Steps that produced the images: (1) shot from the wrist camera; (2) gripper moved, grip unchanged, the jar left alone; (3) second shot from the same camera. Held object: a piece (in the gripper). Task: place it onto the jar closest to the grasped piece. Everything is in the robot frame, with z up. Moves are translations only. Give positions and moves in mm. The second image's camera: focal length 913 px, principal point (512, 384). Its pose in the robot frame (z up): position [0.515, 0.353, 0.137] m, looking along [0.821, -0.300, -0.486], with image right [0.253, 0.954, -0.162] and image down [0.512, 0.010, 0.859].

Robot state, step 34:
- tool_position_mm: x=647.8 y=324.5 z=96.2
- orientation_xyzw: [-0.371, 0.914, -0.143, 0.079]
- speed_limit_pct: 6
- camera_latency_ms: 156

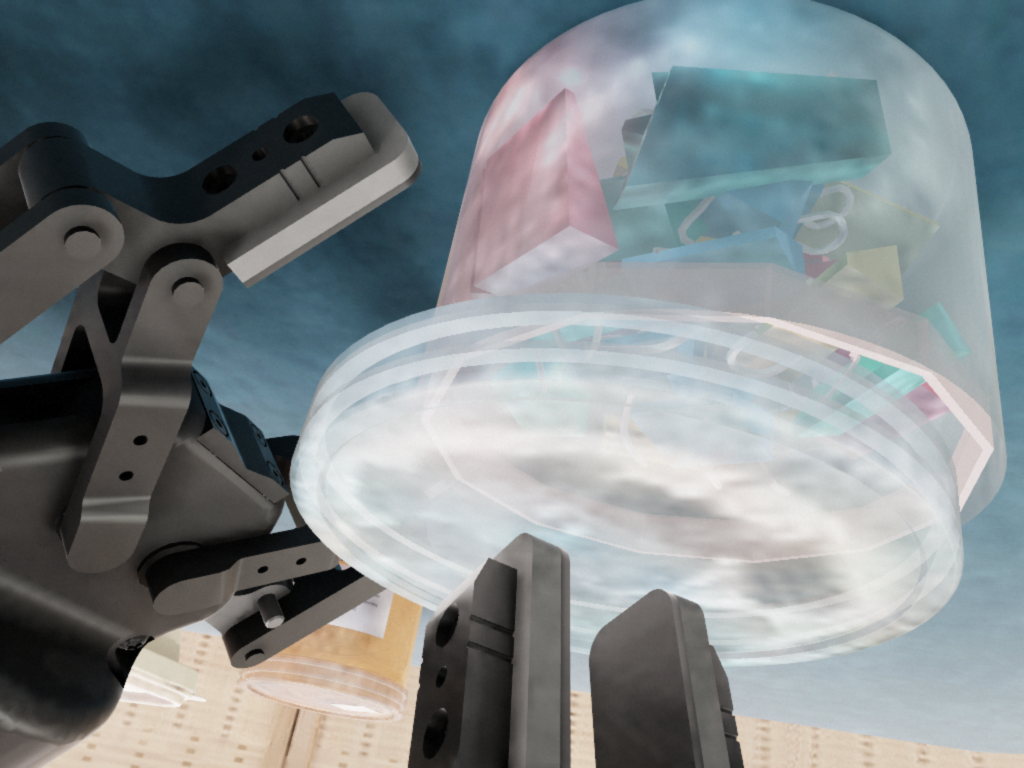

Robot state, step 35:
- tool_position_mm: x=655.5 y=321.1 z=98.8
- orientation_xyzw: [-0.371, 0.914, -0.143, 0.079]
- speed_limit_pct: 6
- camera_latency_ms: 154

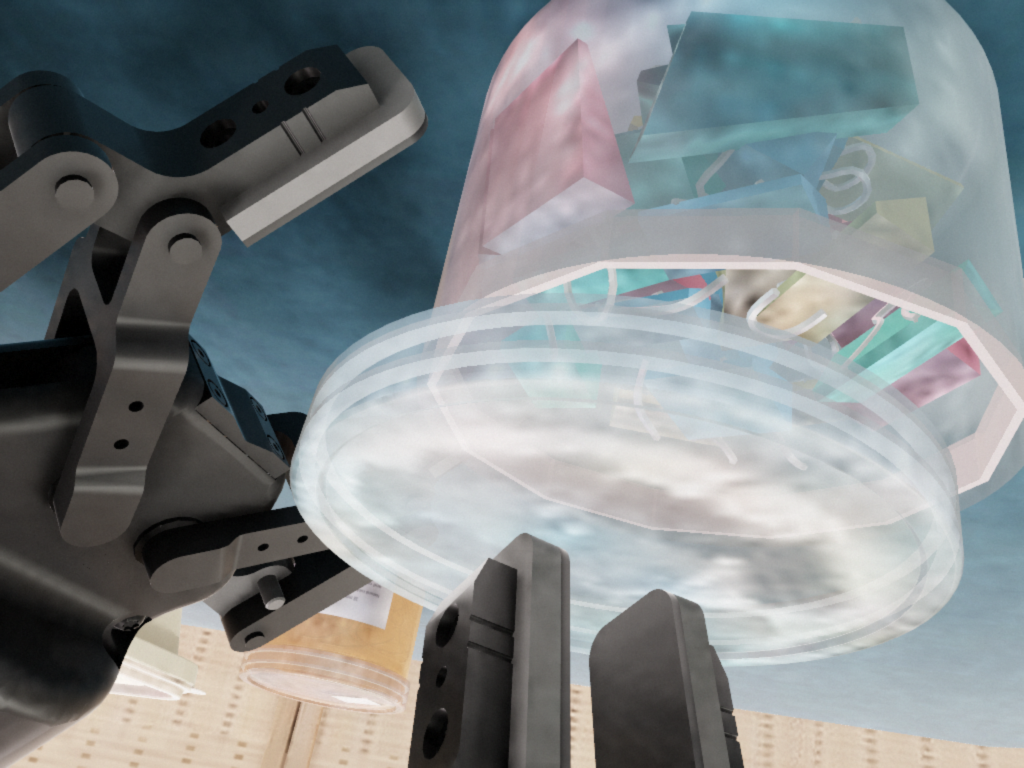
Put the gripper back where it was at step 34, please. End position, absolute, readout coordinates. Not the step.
x=647.8 y=324.5 z=96.2
